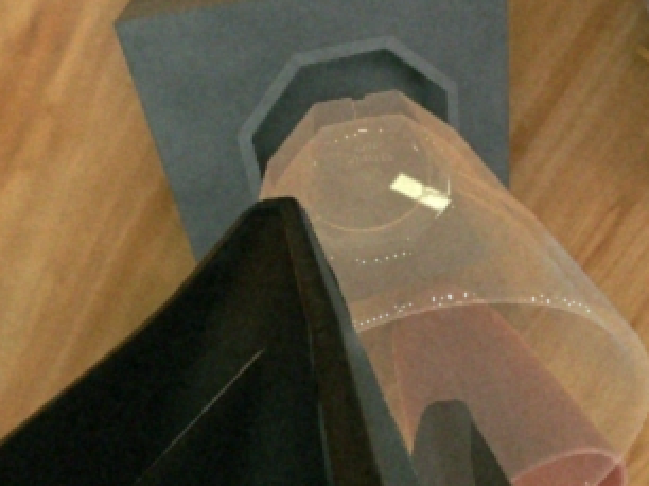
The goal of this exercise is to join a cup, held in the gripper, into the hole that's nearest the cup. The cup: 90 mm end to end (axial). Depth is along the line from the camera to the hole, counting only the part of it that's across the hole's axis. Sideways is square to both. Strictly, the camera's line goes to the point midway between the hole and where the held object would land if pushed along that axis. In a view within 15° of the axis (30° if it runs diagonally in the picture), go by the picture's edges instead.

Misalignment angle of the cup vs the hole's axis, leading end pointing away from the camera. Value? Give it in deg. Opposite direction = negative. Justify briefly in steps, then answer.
Leading end at [367, 177]
50 mm back along its center line: [396, 290]
If it were straight, that would be at [421, 274]
The difference has a component of 2.2 px farther from the camera
At about 2.89 px/mm, that's 2.2 / 2.89 = 0.8 mm
Its rear end leans asin(0.8 / 50) = 1° that way, so its leading end points closer to the camera
Answer: -1
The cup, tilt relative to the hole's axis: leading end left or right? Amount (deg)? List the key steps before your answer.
Leading end at [367, 177]
50 mm back along its center line: [396, 290]
If it were straight, that would be at [421, 274]
The difference has a component of 29.5 px left
At about 3.99 px/mm, that's 29.5 / 3.99 = 7.4 mm
Its rear end leans asin(7.4 / 50) = 9° that way, so its leading end points right
Answer: right, 9 deg
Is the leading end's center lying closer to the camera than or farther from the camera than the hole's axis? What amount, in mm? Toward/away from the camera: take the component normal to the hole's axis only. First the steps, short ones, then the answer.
Leading end at [367, 177], hole at [358, 149]
Gap along the axis ≈ 10.8 mm
Pushed straight in, it lands at [358, 162]
Its miss has a component of 11.3 px farther from the camera
Scale that way ≈ 2.4 px/mm
Offset = 11.3 / 2.4 = 4.7 mm
Answer: farther, 4.7 mm
